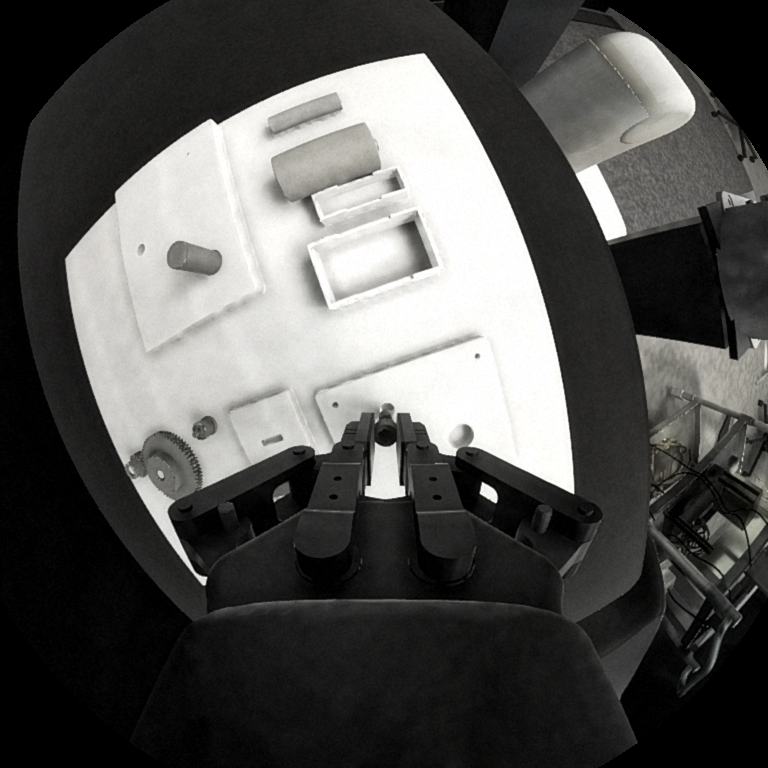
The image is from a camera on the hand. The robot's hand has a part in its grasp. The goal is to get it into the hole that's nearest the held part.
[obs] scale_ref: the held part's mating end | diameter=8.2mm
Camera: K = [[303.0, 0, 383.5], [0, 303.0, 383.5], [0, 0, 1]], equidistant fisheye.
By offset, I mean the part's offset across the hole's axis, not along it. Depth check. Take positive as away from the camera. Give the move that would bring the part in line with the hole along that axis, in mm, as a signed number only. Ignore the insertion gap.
-2
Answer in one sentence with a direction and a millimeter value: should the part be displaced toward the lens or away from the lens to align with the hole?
It should be displaced 2 mm toward the lens.
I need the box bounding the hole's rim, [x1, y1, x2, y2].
[379, 402, 394, 416]
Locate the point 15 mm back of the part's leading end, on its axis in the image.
(386, 425)
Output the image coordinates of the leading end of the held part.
(386, 415)
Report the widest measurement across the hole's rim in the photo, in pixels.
15
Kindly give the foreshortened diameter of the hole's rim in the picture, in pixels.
14
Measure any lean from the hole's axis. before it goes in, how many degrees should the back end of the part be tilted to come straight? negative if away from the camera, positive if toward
+3°
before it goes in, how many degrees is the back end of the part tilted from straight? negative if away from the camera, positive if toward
-3°
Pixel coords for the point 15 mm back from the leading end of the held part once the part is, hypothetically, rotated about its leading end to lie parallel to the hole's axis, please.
(386, 424)
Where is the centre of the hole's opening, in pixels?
(387, 409)
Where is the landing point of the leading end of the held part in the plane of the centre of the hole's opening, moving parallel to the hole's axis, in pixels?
(386, 412)
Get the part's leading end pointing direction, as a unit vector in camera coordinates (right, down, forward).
[0.03, -0.27, 0.96]
